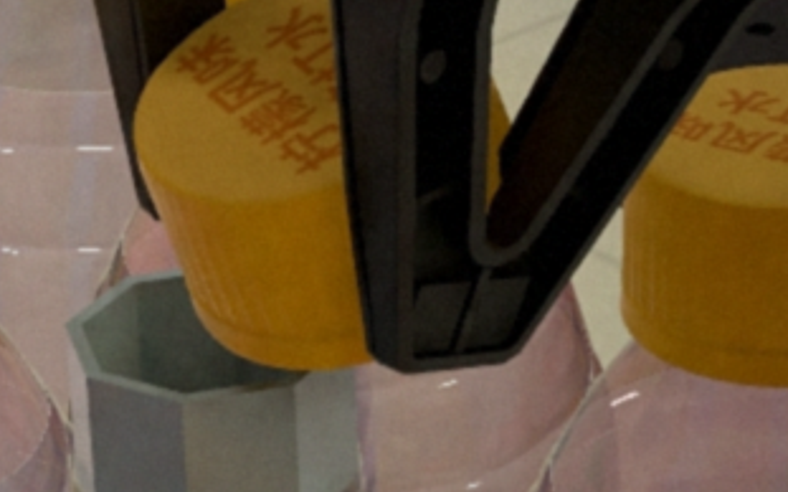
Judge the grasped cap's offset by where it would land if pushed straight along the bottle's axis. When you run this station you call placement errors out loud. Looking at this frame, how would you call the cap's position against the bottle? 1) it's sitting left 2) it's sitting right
2
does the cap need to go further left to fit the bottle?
yes
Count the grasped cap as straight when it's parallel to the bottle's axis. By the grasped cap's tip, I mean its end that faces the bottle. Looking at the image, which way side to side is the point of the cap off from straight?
Right
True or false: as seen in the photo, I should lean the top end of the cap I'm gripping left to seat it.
False
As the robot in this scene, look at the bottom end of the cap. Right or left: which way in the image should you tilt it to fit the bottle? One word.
left
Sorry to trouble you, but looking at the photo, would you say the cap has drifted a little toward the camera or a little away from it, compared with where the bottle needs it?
toward
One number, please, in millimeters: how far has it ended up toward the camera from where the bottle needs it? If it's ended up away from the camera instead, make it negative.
+5.0 mm
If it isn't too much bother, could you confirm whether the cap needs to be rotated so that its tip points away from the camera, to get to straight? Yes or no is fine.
No
